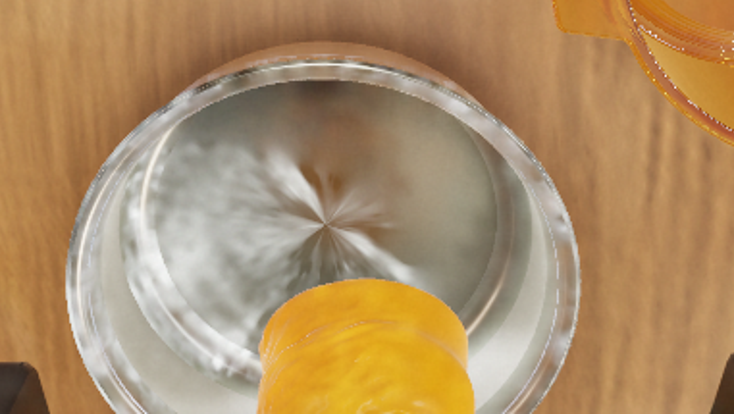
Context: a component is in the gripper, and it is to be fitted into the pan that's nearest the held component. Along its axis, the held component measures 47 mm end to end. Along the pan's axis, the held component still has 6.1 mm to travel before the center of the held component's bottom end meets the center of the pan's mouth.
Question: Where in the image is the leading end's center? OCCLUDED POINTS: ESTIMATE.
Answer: (363, 346)

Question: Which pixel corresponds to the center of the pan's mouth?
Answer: (323, 301)

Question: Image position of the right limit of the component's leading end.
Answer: (467, 346)

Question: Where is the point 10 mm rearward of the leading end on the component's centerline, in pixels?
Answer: (365, 395)

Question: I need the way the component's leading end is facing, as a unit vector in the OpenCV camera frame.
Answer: [0.00, -0.52, 0.85]

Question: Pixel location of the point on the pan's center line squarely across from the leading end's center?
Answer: (322, 322)

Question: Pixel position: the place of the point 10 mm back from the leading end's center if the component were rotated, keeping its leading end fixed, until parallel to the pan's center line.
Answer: (364, 384)

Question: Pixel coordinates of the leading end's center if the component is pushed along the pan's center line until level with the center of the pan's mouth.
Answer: (362, 325)

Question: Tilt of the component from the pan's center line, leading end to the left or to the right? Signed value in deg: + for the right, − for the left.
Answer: -0.5

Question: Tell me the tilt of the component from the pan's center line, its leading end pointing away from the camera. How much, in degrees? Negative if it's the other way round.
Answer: -14.5

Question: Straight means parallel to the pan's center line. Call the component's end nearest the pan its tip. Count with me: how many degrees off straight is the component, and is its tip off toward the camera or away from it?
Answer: 14.5 degrees, toward the camera.

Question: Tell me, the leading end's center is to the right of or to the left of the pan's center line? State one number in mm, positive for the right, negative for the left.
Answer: 8

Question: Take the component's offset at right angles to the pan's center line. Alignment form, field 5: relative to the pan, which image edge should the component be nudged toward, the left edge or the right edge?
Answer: Left edge

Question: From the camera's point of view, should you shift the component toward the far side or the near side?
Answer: The near side

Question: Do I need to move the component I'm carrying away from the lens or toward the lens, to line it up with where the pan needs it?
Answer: I need to move it toward the lens.

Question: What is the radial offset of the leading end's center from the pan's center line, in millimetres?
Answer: 9 mm
